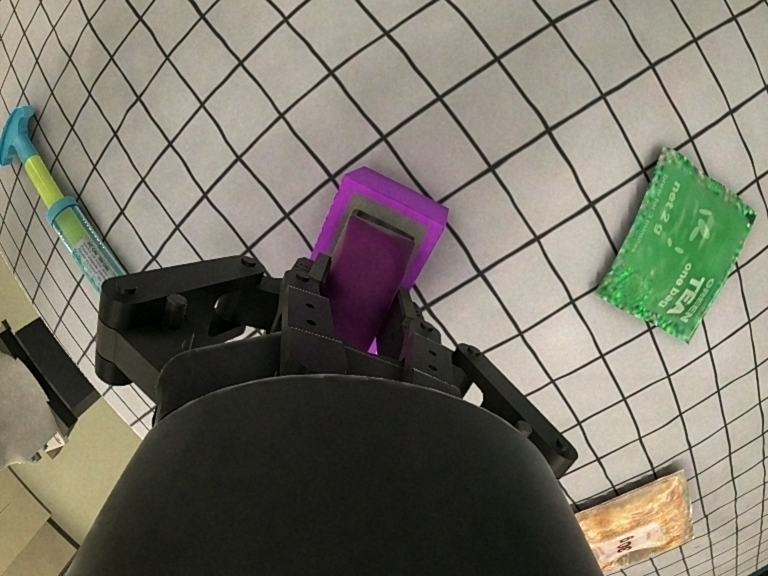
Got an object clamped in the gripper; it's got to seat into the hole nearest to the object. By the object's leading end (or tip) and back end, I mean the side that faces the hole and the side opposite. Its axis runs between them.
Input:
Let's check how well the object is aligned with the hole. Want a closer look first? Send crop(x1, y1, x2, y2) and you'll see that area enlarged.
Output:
crop(180, 160, 440, 420)
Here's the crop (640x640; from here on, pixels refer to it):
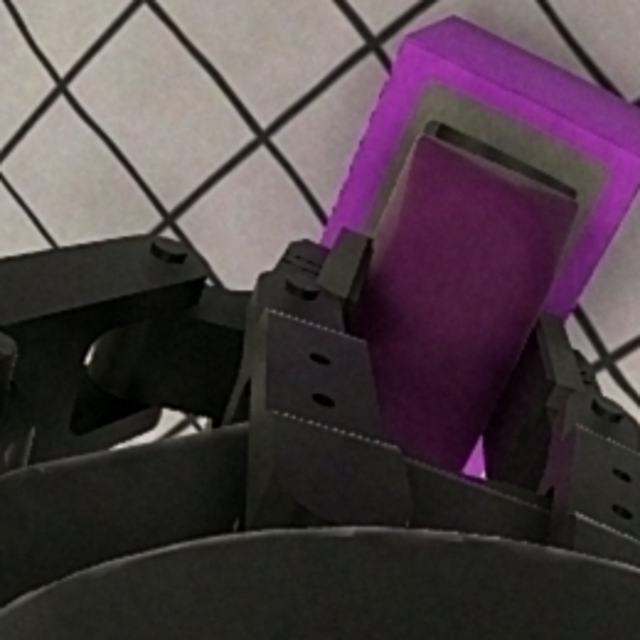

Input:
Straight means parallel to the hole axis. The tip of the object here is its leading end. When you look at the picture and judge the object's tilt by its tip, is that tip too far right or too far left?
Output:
The tip is too far left.

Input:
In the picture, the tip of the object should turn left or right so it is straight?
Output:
right

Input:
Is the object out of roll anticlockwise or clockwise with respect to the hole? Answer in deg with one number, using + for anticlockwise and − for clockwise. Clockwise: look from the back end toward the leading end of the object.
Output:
1

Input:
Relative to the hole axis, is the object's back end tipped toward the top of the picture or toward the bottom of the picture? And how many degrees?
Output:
up, 9°

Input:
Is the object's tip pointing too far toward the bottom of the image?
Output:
Yes
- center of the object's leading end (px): [428, 309]
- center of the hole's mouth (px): [441, 290]
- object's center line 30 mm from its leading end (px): [432, 354]
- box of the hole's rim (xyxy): [319, 115, 583, 443]
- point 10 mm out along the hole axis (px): [428, 309]
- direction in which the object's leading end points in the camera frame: [-0.09, -0.25, 0.96]
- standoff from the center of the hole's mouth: 11.9 mm
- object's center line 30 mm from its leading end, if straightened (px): [382, 378]
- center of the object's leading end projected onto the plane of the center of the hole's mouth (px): [443, 287]
